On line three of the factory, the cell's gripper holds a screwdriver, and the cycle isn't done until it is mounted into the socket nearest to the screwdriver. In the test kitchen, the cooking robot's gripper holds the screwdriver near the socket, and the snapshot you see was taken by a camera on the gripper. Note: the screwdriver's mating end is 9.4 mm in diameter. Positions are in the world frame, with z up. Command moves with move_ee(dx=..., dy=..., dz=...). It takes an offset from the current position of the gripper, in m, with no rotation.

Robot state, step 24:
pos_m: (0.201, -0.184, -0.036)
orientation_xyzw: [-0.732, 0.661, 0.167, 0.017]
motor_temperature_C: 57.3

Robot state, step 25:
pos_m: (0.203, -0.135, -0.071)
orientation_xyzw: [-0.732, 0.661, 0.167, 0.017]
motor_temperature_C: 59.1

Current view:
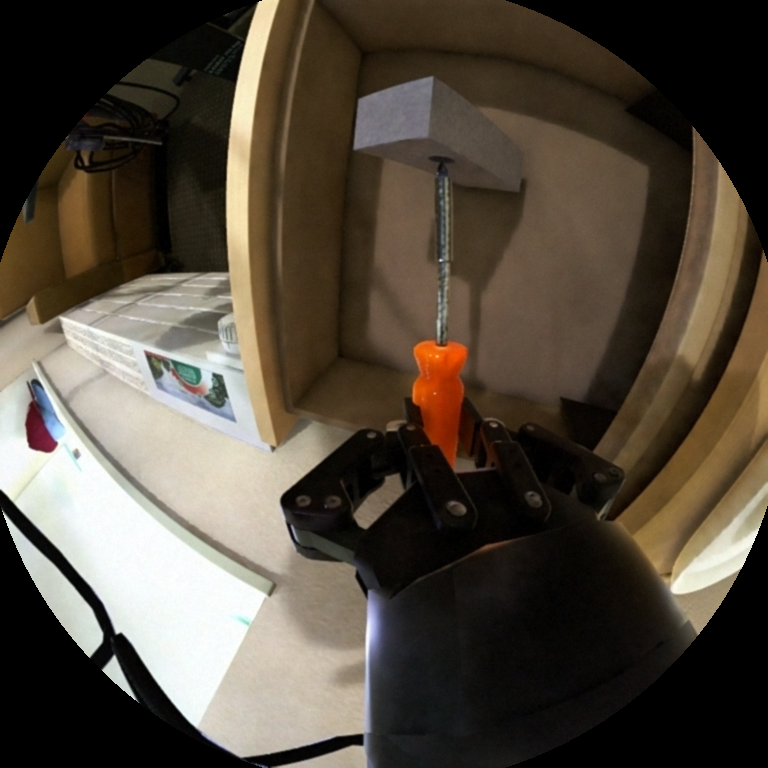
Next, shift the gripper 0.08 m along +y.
move_ee(dx=0.000, dy=0.080, dz=0.000)
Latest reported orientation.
[-0.732, 0.661, 0.167, 0.017]
